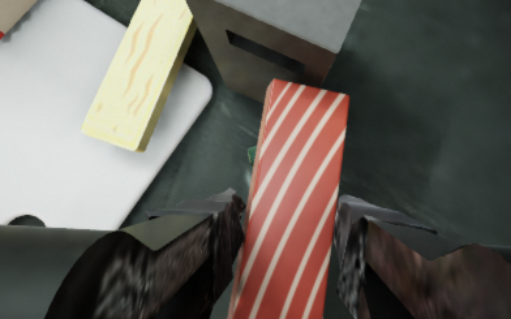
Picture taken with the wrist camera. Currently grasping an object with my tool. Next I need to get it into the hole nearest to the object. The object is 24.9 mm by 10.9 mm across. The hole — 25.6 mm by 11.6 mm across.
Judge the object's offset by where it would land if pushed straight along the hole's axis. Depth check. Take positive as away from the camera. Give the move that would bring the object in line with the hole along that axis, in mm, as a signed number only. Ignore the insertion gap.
-5

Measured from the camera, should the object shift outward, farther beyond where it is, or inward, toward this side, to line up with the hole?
Inward

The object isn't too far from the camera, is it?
Yes, it is.

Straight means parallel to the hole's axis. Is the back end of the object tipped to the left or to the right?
right

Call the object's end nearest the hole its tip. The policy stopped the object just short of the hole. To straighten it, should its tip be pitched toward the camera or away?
Its tip should be pitched toward the camera.

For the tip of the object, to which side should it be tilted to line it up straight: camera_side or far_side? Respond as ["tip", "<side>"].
["tip", "camera_side"]

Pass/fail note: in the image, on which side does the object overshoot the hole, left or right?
Right

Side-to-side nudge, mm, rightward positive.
-17 mm

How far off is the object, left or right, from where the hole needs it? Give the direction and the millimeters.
17 mm right
